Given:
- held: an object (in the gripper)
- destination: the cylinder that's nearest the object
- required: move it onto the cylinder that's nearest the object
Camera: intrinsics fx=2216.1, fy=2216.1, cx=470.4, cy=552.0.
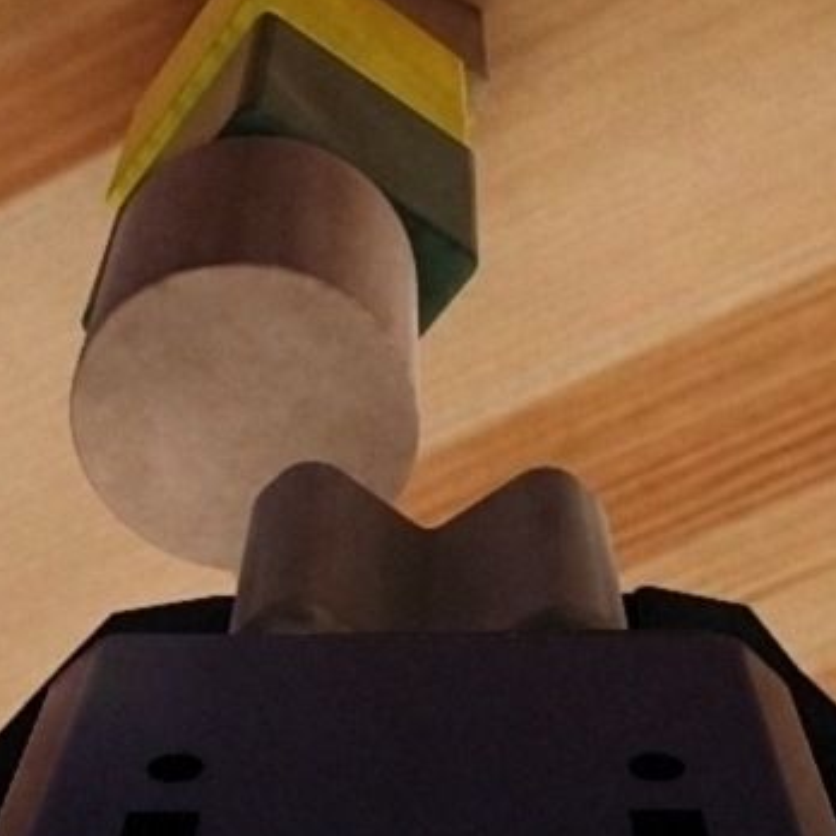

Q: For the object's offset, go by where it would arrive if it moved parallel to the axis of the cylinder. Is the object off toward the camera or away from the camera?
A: away from the camera
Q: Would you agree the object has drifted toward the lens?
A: No
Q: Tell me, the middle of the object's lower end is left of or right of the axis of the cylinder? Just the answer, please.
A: Right
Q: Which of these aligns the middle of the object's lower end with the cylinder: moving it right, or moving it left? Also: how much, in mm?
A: 15.2 mm left
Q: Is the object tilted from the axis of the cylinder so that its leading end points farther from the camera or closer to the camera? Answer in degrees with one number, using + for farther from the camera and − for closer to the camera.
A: 7
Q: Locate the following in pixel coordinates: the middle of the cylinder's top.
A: [244, 425]
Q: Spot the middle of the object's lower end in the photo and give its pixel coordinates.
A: [426, 624]
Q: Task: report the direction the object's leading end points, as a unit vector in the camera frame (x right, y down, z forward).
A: [-0.02, -0.41, 0.91]
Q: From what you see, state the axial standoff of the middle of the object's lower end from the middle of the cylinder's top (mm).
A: 21.8
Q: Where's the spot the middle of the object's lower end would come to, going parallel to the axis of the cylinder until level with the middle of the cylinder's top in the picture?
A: [426, 481]
